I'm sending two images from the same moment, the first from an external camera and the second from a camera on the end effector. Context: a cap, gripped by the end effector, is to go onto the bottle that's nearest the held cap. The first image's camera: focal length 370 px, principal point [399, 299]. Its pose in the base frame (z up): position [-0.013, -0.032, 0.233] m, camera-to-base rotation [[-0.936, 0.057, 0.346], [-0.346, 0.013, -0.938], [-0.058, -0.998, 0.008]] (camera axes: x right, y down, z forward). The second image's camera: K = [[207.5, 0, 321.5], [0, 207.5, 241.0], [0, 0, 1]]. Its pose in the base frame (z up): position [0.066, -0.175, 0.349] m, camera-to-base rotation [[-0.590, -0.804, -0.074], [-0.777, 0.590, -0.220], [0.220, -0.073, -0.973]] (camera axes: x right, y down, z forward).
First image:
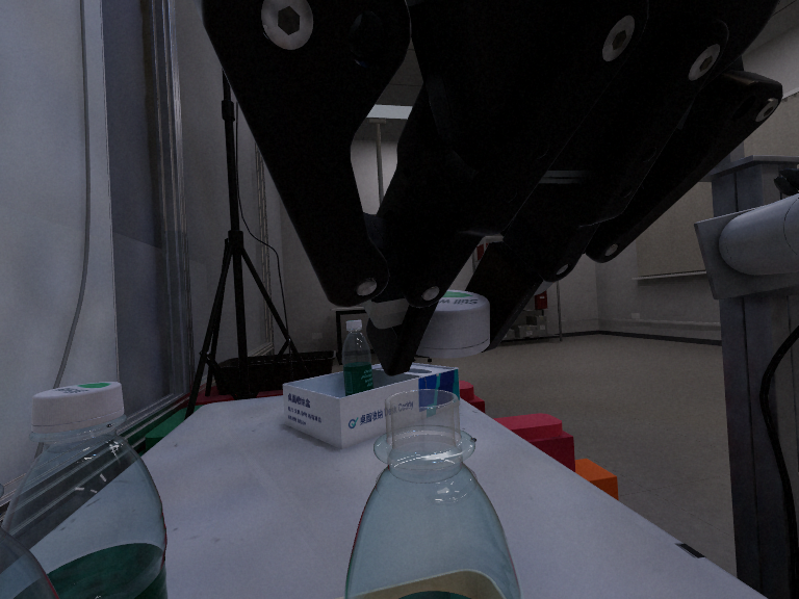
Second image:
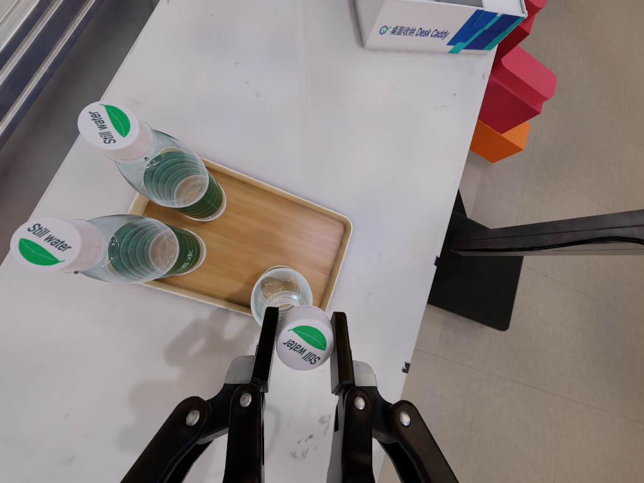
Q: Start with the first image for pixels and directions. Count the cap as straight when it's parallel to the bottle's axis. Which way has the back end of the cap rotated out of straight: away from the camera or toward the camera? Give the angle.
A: Toward the camera, 15°
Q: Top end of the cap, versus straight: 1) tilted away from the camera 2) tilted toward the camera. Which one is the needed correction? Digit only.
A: 1
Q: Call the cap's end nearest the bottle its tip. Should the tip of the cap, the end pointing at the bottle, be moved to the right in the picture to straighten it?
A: Yes
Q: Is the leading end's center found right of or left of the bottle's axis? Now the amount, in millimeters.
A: right, 9 mm
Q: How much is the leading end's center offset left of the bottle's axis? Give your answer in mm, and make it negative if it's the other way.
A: -9
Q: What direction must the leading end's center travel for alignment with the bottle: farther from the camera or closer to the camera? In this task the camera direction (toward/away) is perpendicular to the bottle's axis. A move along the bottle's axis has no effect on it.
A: closer
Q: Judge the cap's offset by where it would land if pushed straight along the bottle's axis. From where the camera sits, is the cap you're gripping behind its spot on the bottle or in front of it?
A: Behind
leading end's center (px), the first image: [442, 340]
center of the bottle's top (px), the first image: [421, 397]
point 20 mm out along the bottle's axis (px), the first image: [417, 339]
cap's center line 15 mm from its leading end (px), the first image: [443, 299]
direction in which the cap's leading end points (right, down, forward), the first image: [0.02, 0.97, 0.25]
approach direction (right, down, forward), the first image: [0.06, 1.00, -0.01]
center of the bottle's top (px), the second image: [285, 320]
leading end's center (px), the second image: [304, 329]
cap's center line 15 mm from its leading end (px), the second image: [305, 345]
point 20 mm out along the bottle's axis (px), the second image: [287, 330]
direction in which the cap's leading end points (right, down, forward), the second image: [-0.11, -0.16, 0.98]
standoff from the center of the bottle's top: 19 mm
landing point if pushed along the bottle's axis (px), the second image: [300, 320]
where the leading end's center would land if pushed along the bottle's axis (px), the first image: [445, 392]
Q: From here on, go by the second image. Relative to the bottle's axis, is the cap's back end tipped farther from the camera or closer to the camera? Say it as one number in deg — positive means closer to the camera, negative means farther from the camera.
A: -11
